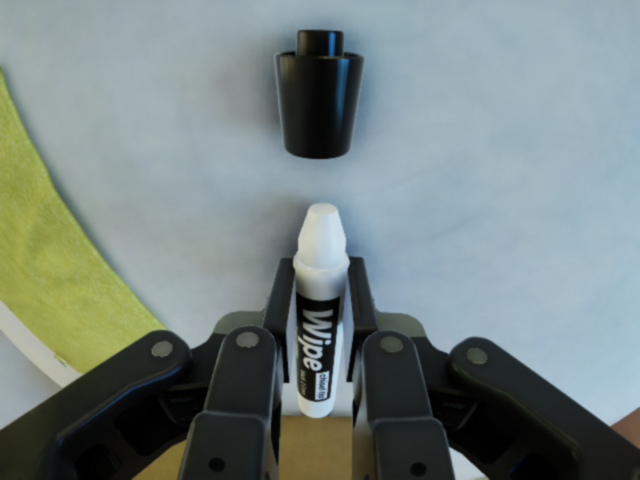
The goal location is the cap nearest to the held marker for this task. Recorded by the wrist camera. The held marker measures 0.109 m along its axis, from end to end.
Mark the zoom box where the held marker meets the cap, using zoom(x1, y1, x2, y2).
zoom(220, 50, 460, 290)
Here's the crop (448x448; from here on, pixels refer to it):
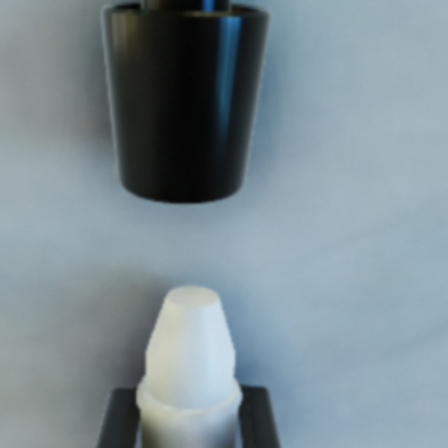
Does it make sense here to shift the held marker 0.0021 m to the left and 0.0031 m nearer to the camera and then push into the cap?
No. Swing the held marker's back end 10° further from the camera, pivoting on its leading end. Then make that move, and push it straight in.
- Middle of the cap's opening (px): [181, 178]
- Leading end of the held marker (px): [192, 296]
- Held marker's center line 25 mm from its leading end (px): [188, 426]
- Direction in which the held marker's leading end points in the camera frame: [0.03, -0.87, -0.50]
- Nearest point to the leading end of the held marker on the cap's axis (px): [178, 307]
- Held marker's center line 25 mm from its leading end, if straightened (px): [187, 410]
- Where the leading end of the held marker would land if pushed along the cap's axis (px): [197, 171]
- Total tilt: 10°
